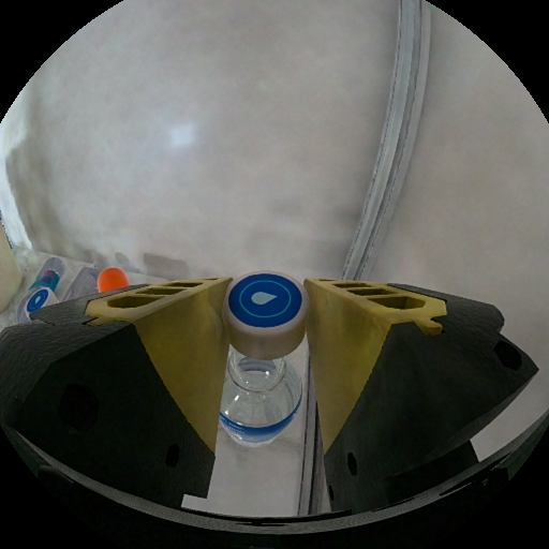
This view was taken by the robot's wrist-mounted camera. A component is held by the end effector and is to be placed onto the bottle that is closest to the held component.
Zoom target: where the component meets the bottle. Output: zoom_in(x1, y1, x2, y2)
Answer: zoom_in(200, 270, 330, 400)
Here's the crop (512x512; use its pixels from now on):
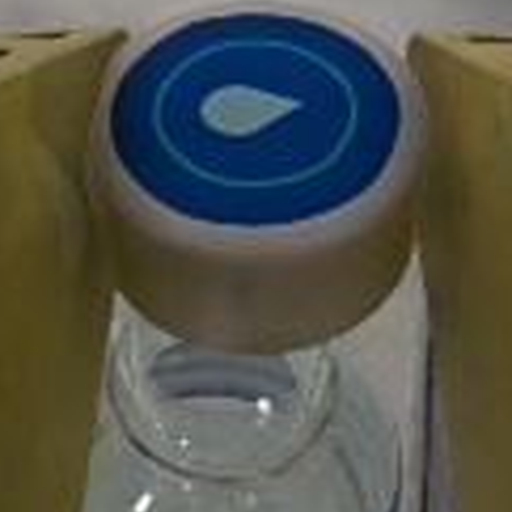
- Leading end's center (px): x=256, y=215
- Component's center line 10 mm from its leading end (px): x=255, y=148
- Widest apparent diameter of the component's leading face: 318 px
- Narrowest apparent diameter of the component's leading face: 255 px
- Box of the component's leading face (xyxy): [98, 101, 415, 357]
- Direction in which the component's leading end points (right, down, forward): [-0.02, 0.76, 0.65]
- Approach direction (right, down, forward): [-0.10, 0.77, 0.63]
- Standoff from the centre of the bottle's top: 22.7 mm
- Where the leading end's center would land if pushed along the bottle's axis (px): x=244, y=329
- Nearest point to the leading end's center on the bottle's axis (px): x=235, y=209

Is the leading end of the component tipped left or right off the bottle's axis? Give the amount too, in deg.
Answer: 4 degrees right

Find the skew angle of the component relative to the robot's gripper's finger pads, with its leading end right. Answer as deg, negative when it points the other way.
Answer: -1

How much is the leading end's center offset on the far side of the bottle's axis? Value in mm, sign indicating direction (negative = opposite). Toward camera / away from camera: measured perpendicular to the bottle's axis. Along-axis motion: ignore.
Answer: -0.5
